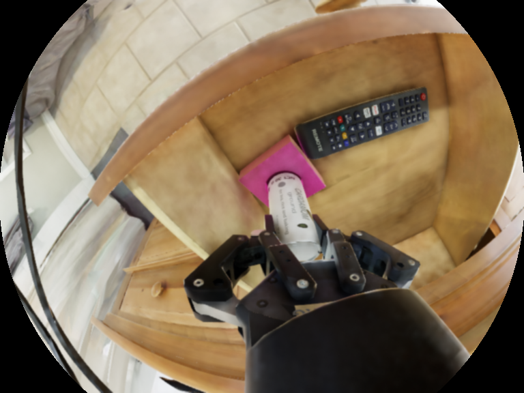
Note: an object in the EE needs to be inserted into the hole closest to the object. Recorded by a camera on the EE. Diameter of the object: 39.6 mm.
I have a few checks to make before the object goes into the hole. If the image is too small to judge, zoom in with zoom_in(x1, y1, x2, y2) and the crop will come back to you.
zoom_in(220, 140, 380, 300)
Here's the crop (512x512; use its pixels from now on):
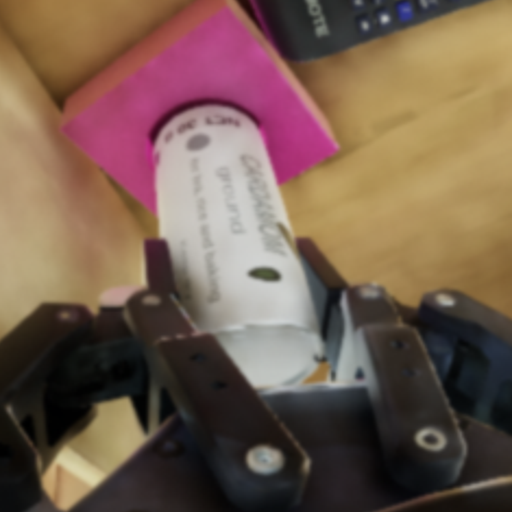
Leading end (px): [208, 149]
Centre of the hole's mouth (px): [206, 150]
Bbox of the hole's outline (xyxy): [145, 98, 266, 195]
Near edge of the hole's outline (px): [200, 98]
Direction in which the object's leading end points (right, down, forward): [-0.03, -0.65, 0.76]
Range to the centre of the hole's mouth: 21.3 cm
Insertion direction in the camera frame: [0.03, -0.64, 0.77]
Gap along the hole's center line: 2.9 mm
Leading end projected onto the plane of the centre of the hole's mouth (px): [207, 145]
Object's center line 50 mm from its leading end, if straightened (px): [218, 251]
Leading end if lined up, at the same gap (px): [207, 154]

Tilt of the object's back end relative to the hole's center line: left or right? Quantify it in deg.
Right, 3.3 deg

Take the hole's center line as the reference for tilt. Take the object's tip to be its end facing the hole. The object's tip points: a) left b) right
a

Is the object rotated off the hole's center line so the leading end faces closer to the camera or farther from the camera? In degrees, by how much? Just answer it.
Closer, 1.8 deg

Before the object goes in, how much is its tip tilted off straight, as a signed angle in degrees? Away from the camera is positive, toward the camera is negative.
-1.8°

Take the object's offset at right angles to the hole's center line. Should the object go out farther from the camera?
Yes

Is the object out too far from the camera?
No
